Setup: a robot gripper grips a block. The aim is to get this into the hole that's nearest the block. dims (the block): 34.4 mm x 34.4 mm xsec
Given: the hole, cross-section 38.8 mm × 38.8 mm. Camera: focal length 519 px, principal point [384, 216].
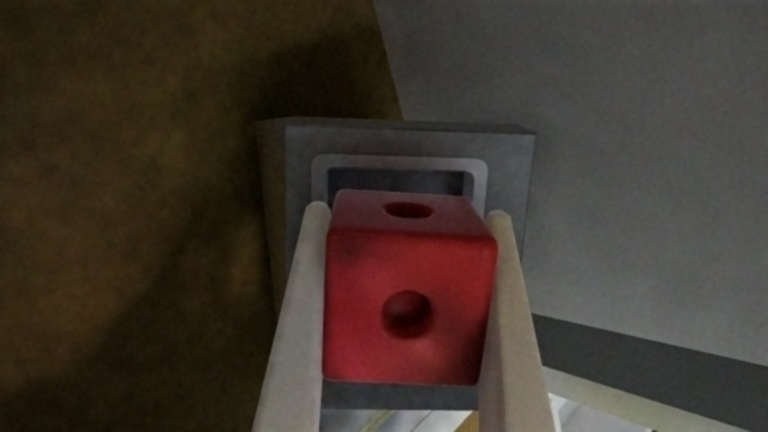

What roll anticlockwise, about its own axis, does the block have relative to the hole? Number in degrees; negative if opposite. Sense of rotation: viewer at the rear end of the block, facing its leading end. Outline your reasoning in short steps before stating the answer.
Across its leading end, its midline runs from [334, 249] to [461, 256]
Matched to the hole, that would run from [334, 251] to [461, 254]
So it's rolled about 2° clockwise
Answer: -2
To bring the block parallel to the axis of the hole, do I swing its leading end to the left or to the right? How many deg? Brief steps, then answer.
Leading end at [398, 253]
30 mm back along its center line: [405, 305]
If it were straight, that would be at [406, 303]
The difference has a component of 1.4 px to the left
At about 4.76 px/mm, that's 1.4 / 4.76 = 0.3 mm
Its rear end leans asin(0.3 / 30) = 1° that way, so its leading end points to the right
Answer: left, 1°
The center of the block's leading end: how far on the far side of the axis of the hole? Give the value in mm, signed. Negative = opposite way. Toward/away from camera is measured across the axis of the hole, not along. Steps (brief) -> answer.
Leading end at [398, 253], hole at [396, 240]
Gap along the axis ≈ 1.0 mm
Pushed straight in, it lands at [398, 251]
Its miss has a component of 11.1 px further from the camera
Scale that way ≈ 3.53 px/mm
Offset = 11.1 / 3.53 = 3.1 mm
Answer: 3.1
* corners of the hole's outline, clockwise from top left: [324, 166], [475, 171], [463, 308], [323, 305]
